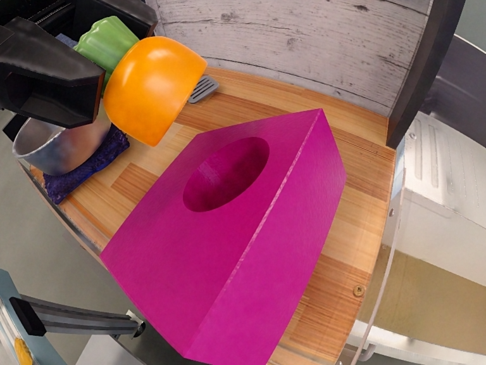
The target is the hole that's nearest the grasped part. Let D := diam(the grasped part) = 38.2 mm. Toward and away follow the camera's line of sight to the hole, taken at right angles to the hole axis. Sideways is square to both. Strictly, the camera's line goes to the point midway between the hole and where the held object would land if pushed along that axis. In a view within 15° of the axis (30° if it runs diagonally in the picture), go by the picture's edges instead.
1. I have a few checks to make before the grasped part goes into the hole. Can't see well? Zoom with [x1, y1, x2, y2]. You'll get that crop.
[30, 0, 330, 300]
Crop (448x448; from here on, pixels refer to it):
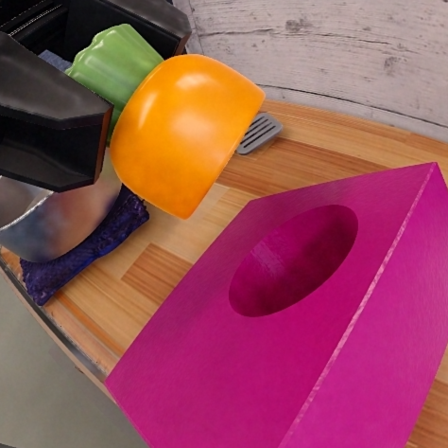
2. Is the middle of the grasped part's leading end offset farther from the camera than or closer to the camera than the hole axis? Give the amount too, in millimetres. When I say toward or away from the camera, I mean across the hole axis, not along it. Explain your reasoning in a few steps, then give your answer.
Leading end at x=224, y=155, hole at x=289, y=254
Gap along the axis ≈ 28.4 mm
Pushed straight in, it lands at x=286, y=238
Its miss has a component of 15.0 px farther from the camera
Scale that way ≈ 1.64 px/mm
Offset = 15.0 / 1.64 = 9.1 mm
Answer: Farther, 9.1 mm
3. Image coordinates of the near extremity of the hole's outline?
x=315, y=290
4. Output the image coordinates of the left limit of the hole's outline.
x=229, y=301
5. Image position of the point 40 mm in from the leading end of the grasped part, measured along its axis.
x=93, y=79
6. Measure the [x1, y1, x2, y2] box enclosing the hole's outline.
[228, 204, 358, 316]
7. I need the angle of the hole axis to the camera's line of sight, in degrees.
63°
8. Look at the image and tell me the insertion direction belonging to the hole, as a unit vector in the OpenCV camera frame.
[0.50, 0.68, 0.54]
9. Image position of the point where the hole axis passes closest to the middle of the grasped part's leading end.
x=221, y=165
